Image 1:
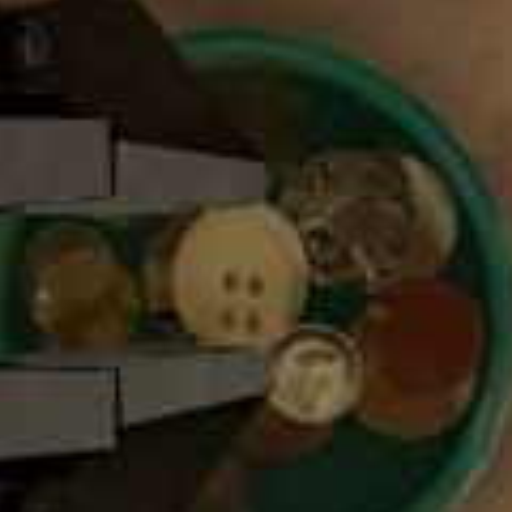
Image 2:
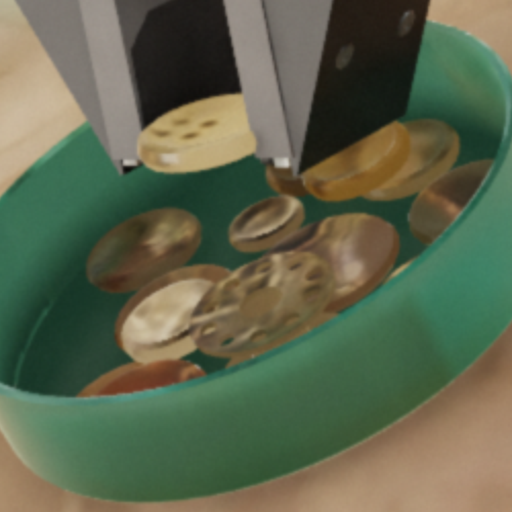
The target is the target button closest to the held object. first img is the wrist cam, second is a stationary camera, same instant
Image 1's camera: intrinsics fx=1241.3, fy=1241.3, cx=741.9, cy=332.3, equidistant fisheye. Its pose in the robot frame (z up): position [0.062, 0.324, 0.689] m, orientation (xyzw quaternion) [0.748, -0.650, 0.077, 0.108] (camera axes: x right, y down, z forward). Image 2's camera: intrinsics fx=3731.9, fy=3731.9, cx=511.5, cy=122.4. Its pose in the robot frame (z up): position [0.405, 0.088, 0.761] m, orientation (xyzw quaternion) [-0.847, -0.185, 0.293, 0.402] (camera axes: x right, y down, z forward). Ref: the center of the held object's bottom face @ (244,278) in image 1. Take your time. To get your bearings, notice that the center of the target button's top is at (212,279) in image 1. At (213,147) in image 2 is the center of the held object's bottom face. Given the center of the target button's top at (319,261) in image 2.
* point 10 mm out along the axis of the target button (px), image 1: (200,280)
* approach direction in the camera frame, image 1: [-0.26, -0.06, 0.96]
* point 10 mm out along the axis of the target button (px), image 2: (291,204)
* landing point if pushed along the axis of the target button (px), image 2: (290,303)
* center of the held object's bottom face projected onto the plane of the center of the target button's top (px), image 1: (268,275)
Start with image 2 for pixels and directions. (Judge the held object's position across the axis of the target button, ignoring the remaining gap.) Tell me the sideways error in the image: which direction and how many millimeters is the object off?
Left, 6.0 mm
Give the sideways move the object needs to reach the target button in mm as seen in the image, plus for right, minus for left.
+6.0 mm
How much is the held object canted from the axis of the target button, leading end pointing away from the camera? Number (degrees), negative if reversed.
-8.3
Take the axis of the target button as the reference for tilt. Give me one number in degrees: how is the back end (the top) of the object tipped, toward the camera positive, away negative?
-8.3°
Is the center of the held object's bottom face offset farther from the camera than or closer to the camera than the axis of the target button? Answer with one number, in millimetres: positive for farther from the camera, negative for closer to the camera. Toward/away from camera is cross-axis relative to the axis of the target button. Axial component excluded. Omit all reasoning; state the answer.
-6.8
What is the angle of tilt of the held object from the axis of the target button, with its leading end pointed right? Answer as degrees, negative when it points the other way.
-8.9
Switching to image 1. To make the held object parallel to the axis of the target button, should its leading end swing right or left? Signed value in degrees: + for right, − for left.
-12.1
